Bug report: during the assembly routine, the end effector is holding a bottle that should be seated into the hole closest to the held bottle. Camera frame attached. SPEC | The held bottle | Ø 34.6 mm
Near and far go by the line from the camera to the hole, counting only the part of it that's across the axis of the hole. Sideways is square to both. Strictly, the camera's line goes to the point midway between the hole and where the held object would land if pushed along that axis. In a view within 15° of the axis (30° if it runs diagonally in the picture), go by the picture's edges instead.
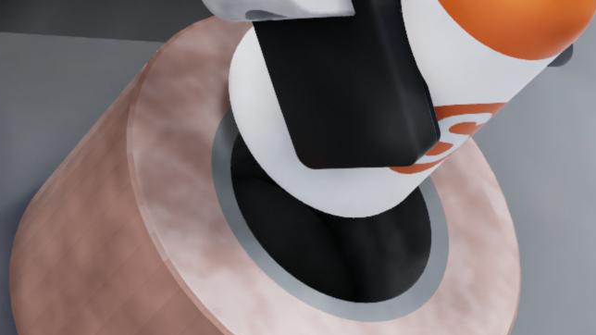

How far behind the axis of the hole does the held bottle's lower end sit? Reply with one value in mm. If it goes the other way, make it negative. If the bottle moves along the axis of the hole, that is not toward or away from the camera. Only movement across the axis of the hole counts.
7.1
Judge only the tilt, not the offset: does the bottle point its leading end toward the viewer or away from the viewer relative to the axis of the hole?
Away
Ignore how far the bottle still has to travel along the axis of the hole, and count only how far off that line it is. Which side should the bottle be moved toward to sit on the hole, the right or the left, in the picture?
right
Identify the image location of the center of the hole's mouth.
(332, 200)
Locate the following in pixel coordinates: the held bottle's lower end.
(320, 119)
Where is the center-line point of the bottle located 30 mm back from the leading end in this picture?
(433, 23)
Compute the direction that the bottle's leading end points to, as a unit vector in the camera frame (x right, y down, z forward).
[-0.55, 0.40, 0.73]
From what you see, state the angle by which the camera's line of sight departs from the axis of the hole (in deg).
46°
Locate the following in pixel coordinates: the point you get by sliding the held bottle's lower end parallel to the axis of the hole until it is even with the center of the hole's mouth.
(309, 131)
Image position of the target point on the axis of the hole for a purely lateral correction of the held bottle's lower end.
(344, 189)
